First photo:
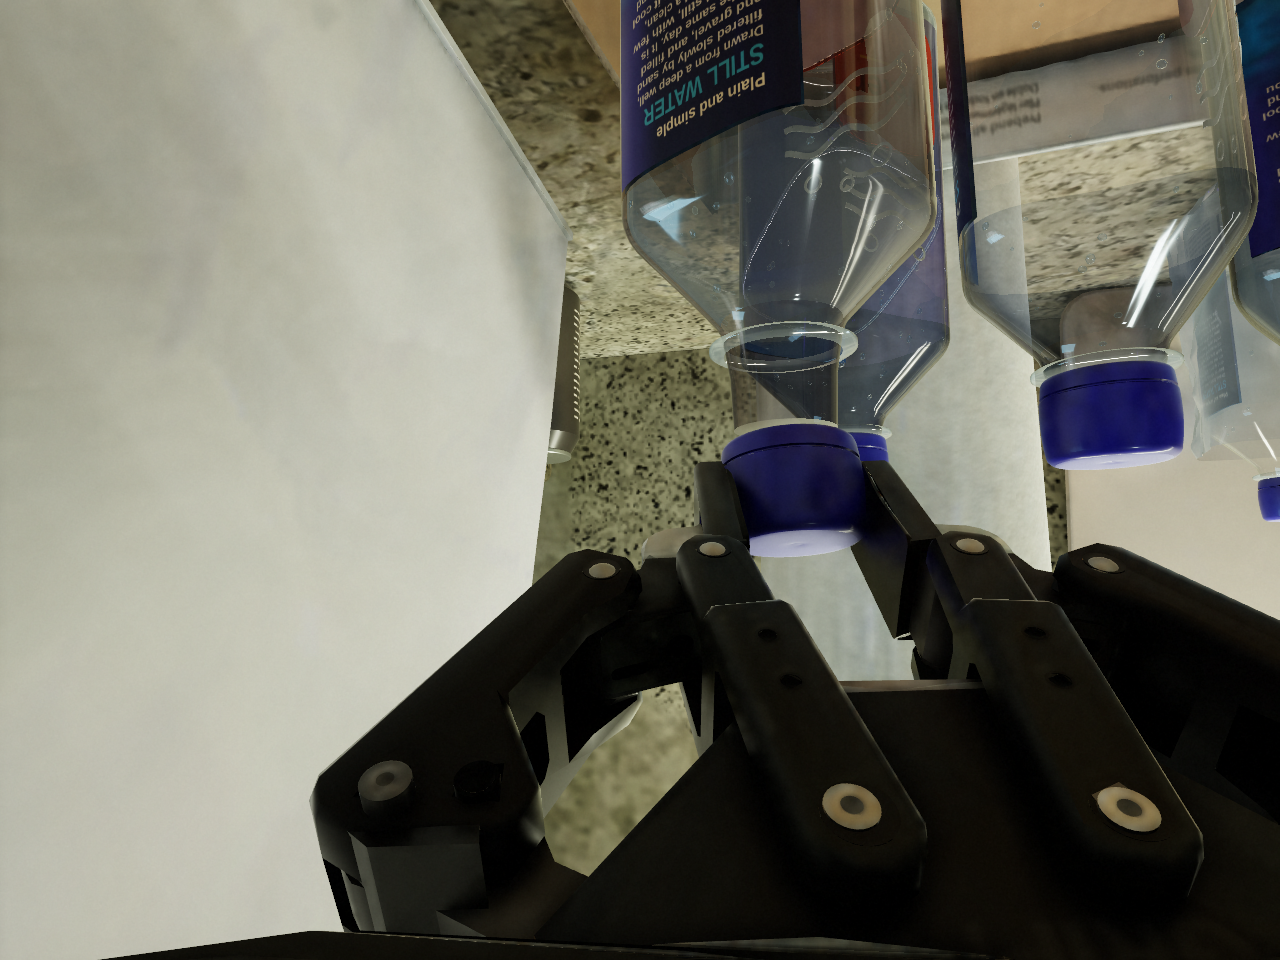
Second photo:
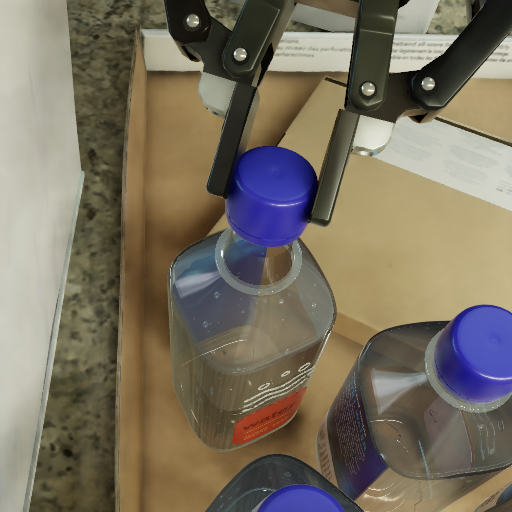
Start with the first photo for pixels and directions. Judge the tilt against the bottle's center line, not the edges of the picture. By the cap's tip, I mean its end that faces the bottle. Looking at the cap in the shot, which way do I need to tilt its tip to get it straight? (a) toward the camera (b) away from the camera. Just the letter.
a
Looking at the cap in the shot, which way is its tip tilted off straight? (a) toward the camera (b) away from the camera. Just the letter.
b
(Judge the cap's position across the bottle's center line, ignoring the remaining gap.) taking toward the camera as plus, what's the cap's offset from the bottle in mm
+2.7 mm
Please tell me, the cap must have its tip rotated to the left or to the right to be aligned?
To the right.
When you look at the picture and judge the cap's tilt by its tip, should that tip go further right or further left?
The tip should go further right.
